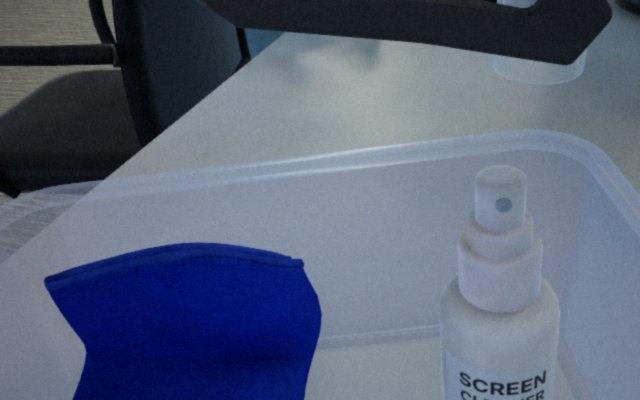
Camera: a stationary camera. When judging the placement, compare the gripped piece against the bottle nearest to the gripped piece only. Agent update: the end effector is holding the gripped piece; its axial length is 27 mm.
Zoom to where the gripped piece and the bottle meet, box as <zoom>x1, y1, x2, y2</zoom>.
<zoom>410, 30, 640, 260</zoom>
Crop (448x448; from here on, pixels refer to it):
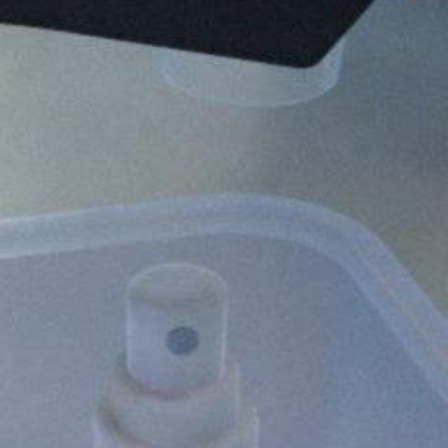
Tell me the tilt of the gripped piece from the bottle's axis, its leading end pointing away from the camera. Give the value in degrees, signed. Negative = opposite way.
1
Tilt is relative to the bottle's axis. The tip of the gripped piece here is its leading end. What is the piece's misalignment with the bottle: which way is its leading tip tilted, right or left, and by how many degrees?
Left, 4 degrees
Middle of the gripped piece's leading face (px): (246, 73)
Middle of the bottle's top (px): (177, 284)
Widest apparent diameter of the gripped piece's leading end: 179 px
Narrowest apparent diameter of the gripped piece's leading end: 68 px
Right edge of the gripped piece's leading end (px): (338, 77)
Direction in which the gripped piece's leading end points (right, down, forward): [0.06, 0.83, 0.56]
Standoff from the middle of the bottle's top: 31 mm
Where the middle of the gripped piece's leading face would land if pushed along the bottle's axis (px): (236, 283)
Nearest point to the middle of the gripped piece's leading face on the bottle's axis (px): (181, 76)
